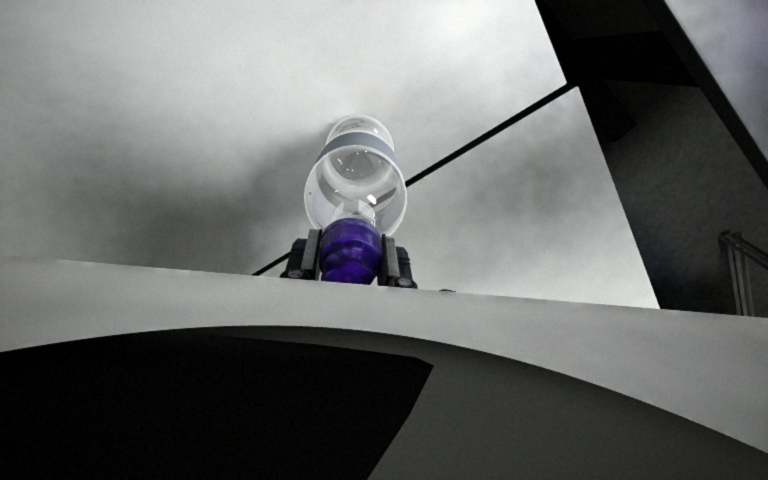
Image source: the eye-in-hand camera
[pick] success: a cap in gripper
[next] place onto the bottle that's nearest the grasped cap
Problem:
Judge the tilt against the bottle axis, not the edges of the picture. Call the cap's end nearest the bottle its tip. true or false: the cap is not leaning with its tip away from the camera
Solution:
true

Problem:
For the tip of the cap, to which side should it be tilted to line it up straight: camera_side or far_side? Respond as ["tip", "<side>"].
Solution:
["tip", "far_side"]

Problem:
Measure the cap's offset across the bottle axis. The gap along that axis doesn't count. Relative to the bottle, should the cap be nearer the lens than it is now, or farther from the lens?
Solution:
Farther

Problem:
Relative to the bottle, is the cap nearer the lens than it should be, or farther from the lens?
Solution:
Nearer

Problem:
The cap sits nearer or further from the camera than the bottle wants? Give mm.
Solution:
Nearer, 4.4 mm.
